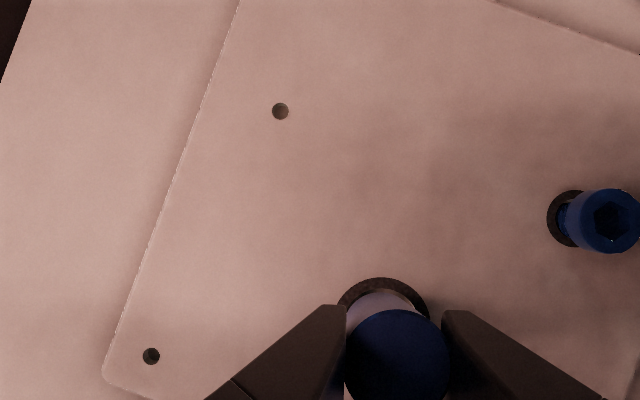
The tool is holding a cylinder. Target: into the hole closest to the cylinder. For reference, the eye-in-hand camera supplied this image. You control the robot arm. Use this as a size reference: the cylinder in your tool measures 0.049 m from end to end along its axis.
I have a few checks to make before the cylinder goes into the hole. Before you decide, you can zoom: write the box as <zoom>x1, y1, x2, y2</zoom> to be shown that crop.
<zoom>300, 230, 470, 400</zoom>
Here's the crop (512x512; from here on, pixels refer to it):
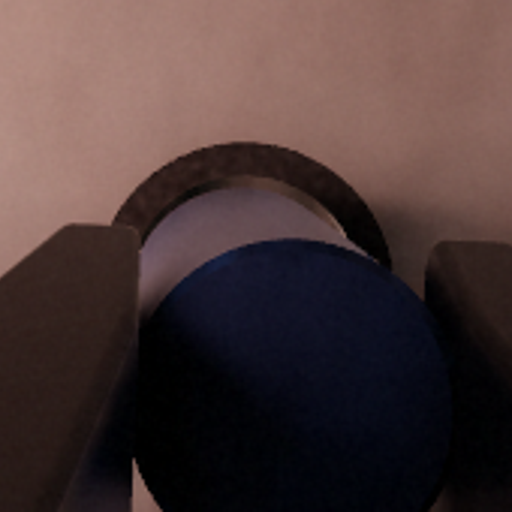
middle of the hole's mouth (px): (244, 292)
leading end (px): (241, 298)
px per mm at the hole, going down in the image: 13.7
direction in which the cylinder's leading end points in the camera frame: [0.04, 0.09, 1.00]
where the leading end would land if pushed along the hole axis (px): (238, 291)
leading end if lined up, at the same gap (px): (248, 300)
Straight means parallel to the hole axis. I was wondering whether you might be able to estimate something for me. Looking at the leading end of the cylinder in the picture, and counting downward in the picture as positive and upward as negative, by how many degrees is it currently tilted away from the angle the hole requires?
+4°
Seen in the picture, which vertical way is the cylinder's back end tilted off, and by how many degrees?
Up, 4°
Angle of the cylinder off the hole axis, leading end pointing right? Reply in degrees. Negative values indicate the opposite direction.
1
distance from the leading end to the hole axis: 0.5 mm
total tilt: 4°
